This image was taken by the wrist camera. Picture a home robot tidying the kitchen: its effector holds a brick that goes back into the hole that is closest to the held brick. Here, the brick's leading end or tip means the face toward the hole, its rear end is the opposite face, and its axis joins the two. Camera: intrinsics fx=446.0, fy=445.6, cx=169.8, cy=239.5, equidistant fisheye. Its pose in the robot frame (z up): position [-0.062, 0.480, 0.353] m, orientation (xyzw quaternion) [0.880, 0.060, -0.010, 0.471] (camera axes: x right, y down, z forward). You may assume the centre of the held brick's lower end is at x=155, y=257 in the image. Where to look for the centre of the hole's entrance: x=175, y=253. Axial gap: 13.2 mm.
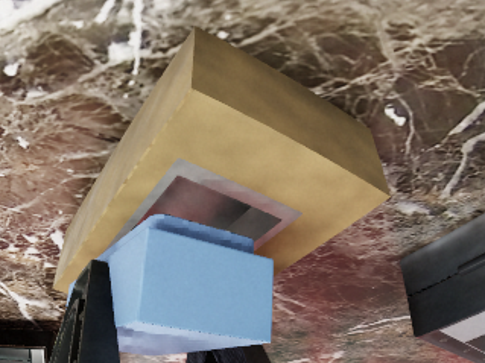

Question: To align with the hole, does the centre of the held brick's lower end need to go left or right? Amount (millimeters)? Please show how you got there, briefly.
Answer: Leading end at x=155, y=257, hole at x=175, y=253
Gap along the axis ≈ 13.2 mm
Pushed straight in, it lands at x=159, y=218
Its miss has a component of 18.9 px left
Scale that way ≈ 3.27 px/mm
Offset = 18.9 / 3.27 = 5.8 mm
Answer: right, 5.8 mm
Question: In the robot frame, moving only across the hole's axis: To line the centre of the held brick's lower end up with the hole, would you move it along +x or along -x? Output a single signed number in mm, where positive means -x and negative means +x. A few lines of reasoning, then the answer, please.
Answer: Move right ≈ 5.8 mm, along [1.00, 0.04, 0.00]
Move to the far side ≈ 17.9 mm, along [0.04, -1.00, 0.00]
x: 5.8 × 1.0 + 17.9 × 0.04 = 6.5 mm
Answer: -6.5
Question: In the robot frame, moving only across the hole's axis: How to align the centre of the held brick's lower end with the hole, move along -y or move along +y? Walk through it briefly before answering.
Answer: Move right ≈ 5.8 mm, along [1.00, 0.04, 0.00]
Move to the far side ≈ 17.9 mm, along [0.04, -1.00, 0.00]
y: 5.8 × 0.04 + 17.9 × -1.0 = -17.7 mm
Answer: -y
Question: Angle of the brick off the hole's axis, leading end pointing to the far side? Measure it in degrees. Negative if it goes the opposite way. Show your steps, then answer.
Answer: If it were straight, the brick would be seen about 59° from end-on
It's seen about 72° from end-on
Its rear end leans 72 - 59 = 13° to the far side, so its leading end points to the near side
Answer: -13
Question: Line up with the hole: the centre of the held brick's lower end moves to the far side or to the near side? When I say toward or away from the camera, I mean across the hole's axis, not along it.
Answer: far side
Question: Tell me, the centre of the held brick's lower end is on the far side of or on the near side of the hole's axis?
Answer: near side
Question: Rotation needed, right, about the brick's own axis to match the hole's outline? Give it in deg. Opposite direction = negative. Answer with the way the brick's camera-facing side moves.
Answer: 0
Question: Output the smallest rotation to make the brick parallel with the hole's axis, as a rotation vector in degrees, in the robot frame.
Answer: [-14, 0, 0]
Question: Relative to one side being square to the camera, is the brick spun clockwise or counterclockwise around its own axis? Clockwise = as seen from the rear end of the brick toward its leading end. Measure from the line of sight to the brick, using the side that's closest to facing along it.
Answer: clockwise
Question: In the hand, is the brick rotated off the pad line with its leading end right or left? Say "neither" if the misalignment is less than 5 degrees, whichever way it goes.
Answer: neither
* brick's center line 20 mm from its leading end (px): x=147, y=329
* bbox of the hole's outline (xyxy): [91, 174, 283, 303]
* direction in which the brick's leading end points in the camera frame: [0.09, -0.94, 0.34]
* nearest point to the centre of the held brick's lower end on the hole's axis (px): x=172, y=289
